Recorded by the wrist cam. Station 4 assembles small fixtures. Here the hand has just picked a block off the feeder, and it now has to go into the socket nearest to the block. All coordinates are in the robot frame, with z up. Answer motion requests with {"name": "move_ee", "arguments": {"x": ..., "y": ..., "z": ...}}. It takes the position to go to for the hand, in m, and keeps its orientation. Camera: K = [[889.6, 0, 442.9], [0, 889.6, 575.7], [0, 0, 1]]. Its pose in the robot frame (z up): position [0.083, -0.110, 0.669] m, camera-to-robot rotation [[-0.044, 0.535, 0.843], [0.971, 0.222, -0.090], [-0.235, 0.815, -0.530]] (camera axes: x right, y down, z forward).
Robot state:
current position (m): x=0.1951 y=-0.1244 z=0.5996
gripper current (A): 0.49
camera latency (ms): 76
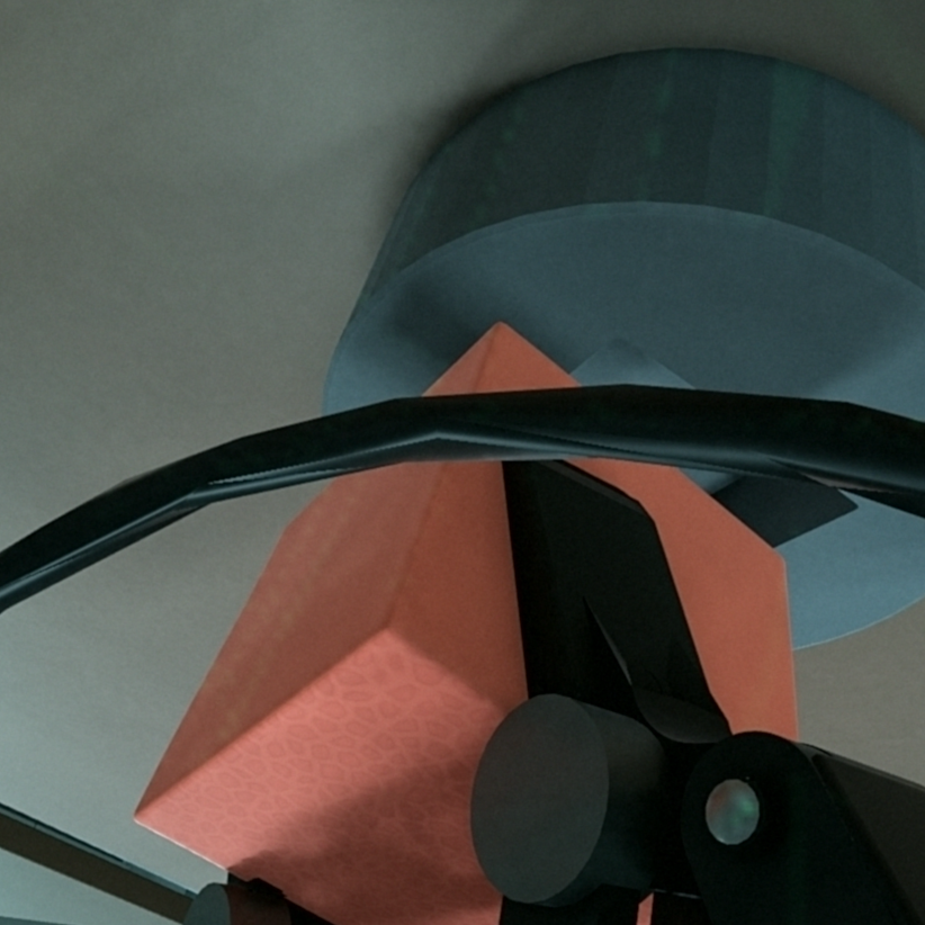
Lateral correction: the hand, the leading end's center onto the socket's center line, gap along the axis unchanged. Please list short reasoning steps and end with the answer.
Now at x=0.1951 y=-0.1244 z=0.5996
Move by x=0.0209 y=0.0200 z=0.0000
x: 0.1951 + 0.0209 = 0.2160
y: -0.1244 + 0.0200 = -0.1044
z: 0.5996 + 0.0000 = 0.5996
=> {"name": "move_ee", "arguments": {"x": 0.2160, "y": -0.1044, "z": 0.5996}}
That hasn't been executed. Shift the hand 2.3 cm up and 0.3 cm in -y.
{"name": "move_ee", "arguments": {"x": 0.1951, "y": -0.1274, "z": 0.6226}}
